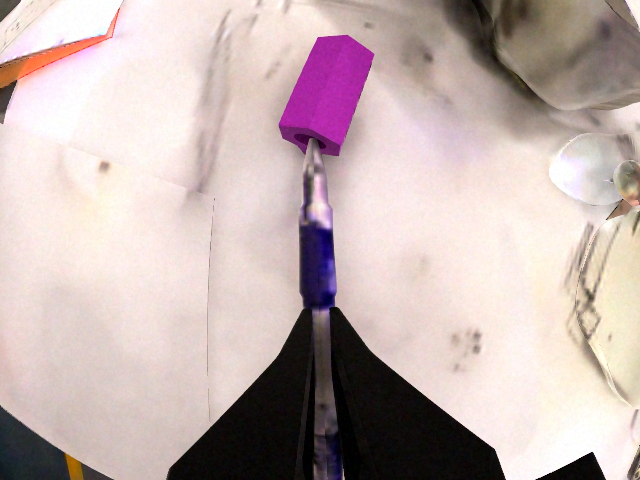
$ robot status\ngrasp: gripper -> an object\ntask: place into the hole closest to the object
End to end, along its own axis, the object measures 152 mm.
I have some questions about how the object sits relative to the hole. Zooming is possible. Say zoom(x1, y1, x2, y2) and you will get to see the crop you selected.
zoom(180, 70, 360, 250)
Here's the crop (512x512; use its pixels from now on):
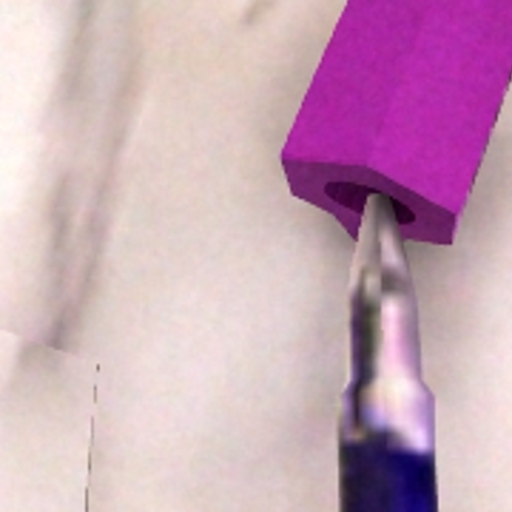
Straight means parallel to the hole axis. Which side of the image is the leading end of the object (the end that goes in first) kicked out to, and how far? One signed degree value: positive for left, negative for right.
21°
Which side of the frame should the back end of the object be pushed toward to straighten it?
Left
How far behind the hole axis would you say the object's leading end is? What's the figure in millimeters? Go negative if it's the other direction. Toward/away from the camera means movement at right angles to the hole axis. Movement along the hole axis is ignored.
-6.6
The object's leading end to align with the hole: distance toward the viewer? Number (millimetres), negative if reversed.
-6.6
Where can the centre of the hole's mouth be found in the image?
(368,203)
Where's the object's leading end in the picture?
(378,196)
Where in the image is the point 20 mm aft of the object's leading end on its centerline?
(384,348)
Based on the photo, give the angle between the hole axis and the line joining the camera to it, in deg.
72
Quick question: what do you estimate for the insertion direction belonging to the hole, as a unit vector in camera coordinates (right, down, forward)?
[0.33, -0.94, 0.03]
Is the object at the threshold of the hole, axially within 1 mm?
yes
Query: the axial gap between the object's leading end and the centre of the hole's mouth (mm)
0.8
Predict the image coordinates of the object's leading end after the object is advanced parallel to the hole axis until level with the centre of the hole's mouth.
(380,191)
